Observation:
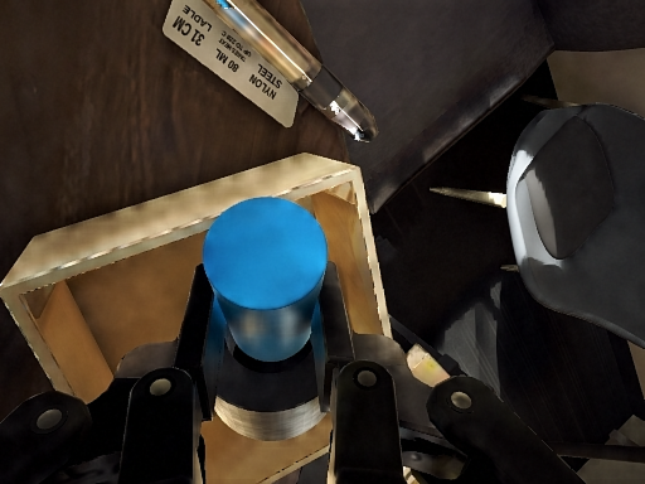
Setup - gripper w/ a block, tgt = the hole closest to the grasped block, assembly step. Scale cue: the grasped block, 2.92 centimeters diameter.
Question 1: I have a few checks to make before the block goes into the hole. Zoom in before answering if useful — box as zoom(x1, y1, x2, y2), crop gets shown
zoom(140, 130, 470, 460)
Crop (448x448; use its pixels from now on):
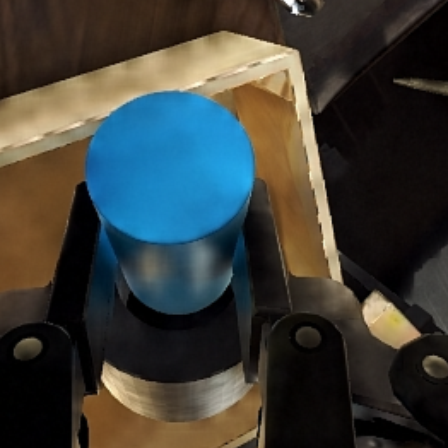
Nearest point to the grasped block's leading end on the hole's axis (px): (177,259)
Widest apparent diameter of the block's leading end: 113 px
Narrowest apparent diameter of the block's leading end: 108 px
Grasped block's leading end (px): (179,258)
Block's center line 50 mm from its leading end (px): (173,183)
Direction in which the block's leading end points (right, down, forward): [-0.08, 0.44, 0.89]
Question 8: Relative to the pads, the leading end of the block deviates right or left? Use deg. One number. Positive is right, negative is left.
1
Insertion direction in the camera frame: [-0.06, 0.60, 0.80]
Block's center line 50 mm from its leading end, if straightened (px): (171,142)
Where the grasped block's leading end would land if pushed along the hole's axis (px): (180,269)
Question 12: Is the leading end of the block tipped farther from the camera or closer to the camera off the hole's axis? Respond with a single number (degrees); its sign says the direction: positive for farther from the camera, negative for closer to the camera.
10
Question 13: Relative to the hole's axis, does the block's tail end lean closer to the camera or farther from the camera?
Closer
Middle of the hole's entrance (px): (178,269)
